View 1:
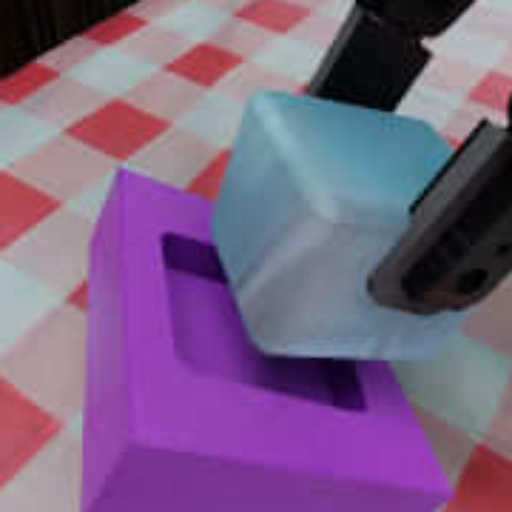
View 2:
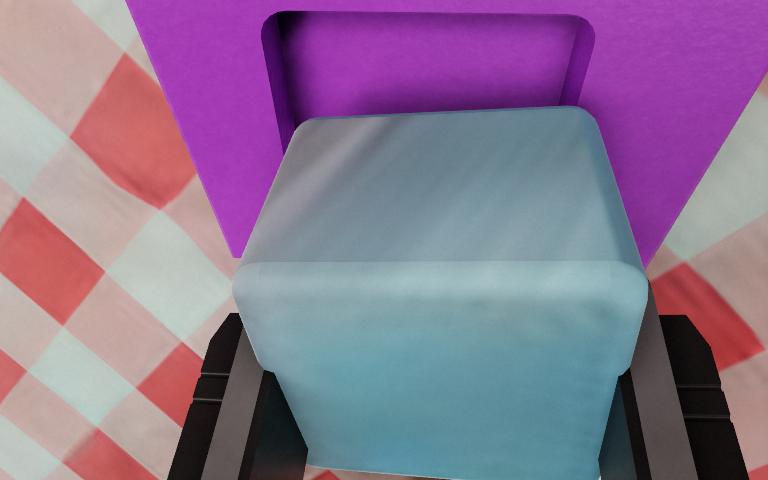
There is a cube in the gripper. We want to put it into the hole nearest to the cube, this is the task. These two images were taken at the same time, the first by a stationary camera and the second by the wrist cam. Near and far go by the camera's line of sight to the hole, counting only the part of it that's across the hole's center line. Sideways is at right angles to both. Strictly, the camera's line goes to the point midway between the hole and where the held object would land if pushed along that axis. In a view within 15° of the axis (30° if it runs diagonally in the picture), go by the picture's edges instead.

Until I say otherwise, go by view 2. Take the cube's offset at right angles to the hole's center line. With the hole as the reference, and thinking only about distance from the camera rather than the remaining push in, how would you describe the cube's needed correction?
Closer to the camera
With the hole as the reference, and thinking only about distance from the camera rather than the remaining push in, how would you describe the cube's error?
Further from the camera than the target
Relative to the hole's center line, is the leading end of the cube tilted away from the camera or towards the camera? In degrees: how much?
10° away
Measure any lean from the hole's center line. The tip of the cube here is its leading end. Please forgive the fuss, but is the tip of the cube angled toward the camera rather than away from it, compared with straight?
No
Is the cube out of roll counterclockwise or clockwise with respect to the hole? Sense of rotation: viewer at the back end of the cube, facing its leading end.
Counterclockwise
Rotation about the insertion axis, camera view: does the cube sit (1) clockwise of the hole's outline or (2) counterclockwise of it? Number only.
2
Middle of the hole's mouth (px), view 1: (264, 316)
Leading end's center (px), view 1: (317, 290)
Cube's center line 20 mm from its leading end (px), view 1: (350, 228)
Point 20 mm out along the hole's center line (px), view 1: (305, 257)
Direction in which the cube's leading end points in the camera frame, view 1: [-0.28, 0.69, 0.67]
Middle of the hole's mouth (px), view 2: (419, 146)
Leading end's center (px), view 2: (444, 226)
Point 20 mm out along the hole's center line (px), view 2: (416, 229)
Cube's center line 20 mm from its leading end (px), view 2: (440, 303)
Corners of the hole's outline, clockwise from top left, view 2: (247, 10), (609, 14), (538, 238), (299, 229)
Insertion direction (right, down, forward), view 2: [0.07, -0.80, 0.60]
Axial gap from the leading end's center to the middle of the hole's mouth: 9.2 mm
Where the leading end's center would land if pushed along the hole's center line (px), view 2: (444, 191)
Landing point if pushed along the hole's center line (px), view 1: (299, 315)
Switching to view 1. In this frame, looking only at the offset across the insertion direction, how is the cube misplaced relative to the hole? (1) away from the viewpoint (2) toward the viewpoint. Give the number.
1
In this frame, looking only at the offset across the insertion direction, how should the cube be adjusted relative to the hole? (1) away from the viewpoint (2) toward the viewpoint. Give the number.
2
